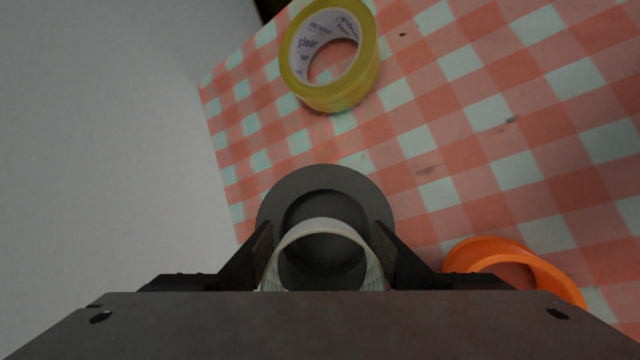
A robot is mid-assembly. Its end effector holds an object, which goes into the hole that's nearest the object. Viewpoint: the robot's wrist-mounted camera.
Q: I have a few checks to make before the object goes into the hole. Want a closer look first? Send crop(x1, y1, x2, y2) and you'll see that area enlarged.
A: crop(210, 140, 420, 350)
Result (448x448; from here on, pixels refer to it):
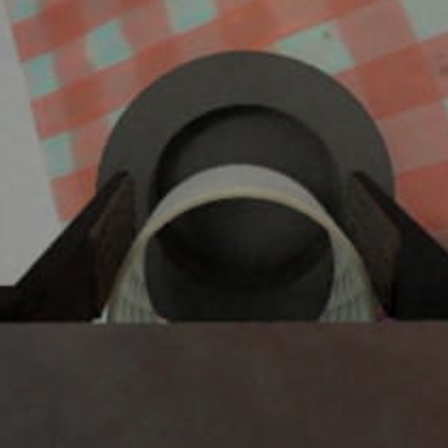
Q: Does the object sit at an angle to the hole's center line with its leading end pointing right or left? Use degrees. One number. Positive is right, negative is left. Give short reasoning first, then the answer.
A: Leading end at (239,266)
30 mm back along its center line: (241,302)
If it were straight, that would be at (240,311)
The difference has a component of 0.9 px right
At about 3.05 px/mm, that's 0.9 / 3.05 = 0.3 mm
Its back end leans asin(0.3 / 30) = 1° that way, so its leading end points left
Answer: -1
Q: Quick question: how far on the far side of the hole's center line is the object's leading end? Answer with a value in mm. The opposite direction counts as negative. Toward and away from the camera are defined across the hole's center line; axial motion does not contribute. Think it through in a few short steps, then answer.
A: Leading end at (239,266), hole at (245,201)
Gap along the axis ≈ 16.7 mm
Pushed straight in, it lands at (238,247)
Its miss has a component of 46.1 px farther from the camera
Scale that way ≈ 2.25 px/mm
Offset = 46.1 / 2.25 = 20.5 mm
Answer: +20.5
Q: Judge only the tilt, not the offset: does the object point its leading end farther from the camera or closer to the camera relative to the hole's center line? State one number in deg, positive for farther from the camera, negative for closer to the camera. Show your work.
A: If it were straight, the object would be seen about 27° from end-on
It's seen about 21° from end-on
Its back end leans 27 - 21 = 6° closer to the camera, so its leading end points farther from the camera
Answer: +6
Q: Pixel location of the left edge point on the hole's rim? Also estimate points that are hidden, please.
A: (147,206)
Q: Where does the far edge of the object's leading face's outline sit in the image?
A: (245,369)
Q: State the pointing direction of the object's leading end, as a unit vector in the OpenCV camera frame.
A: [-0.01, 0.02, 1.00]
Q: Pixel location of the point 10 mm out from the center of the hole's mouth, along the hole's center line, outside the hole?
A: (246,209)
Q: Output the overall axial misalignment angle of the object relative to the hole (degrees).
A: 6
